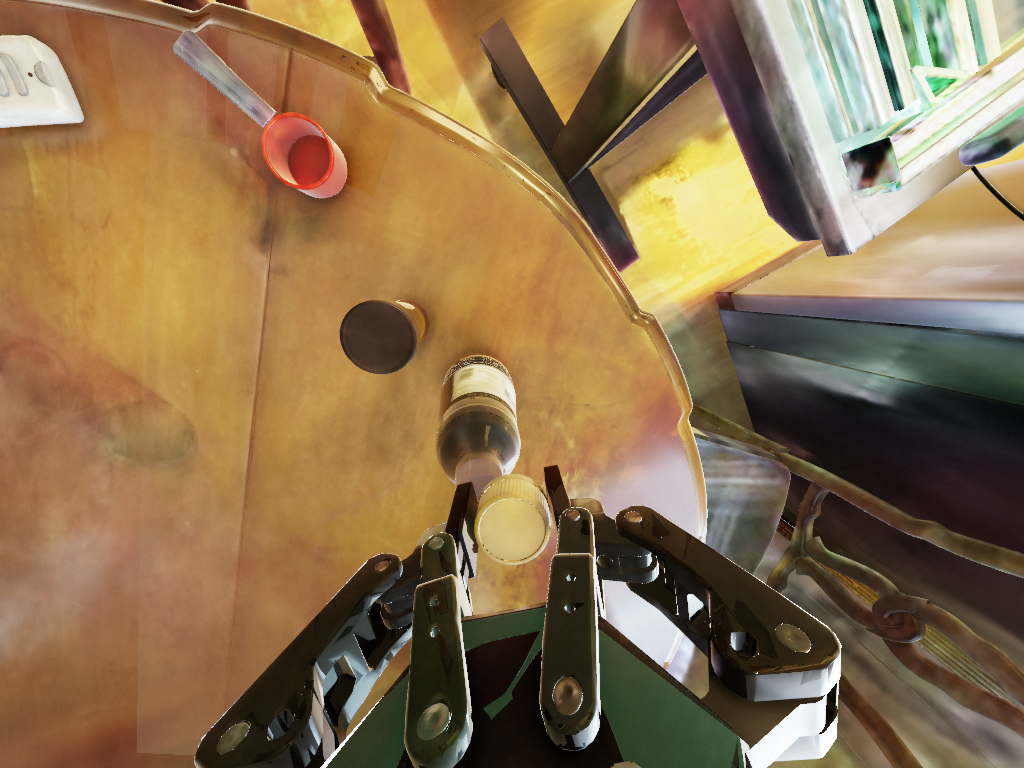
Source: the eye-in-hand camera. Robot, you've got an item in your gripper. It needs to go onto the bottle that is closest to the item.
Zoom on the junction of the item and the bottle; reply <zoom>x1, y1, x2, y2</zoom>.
<zoom>420, 370, 600, 550</zoom>
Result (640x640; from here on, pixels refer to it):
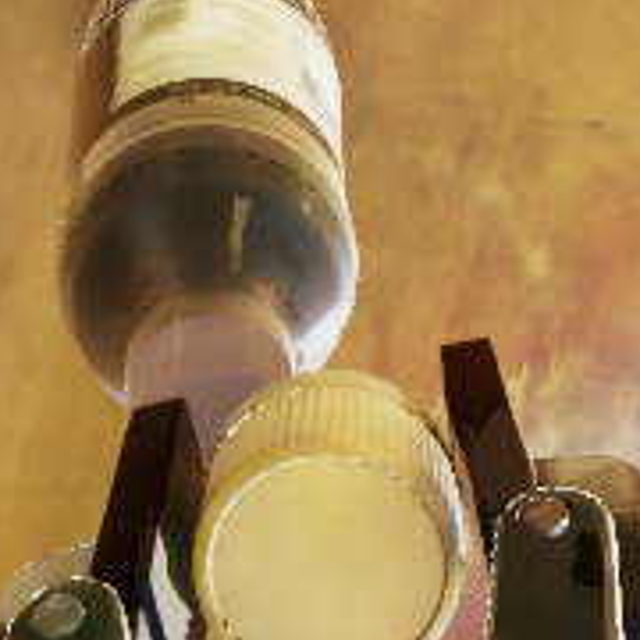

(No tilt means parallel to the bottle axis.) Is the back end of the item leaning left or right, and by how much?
Left, 6°

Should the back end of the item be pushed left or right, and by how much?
Right, 6°

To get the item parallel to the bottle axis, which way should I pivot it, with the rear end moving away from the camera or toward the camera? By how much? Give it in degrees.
Away, 8 deg
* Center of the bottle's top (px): [222, 452]
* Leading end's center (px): [330, 489]
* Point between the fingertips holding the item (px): [323, 433]
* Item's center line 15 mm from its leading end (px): [330, 551]
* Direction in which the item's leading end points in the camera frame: [0.01, -0.14, 0.99]
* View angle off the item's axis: 28 deg
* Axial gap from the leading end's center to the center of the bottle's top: 10.1 mm
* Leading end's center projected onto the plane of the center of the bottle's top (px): [322, 445]
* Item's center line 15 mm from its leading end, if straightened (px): [344, 566]
